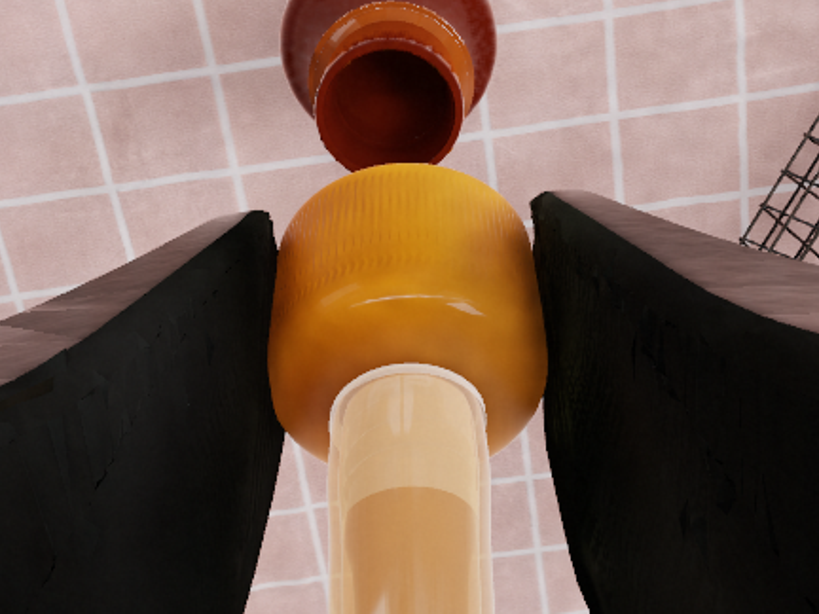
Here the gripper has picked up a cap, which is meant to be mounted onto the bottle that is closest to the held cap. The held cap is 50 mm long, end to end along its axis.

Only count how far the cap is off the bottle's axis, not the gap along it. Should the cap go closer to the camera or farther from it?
Closer
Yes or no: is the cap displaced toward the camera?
No
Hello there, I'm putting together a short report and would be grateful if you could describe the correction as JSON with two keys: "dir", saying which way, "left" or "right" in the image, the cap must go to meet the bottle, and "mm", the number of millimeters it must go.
{"dir": "left", "mm": 1.7}
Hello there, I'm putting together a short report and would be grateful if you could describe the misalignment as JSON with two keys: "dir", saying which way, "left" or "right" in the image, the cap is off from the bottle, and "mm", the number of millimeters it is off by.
{"dir": "right", "mm": 1.7}
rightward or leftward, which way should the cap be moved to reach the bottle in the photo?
leftward
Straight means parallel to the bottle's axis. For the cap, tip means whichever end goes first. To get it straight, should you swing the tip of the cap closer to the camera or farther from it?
farther
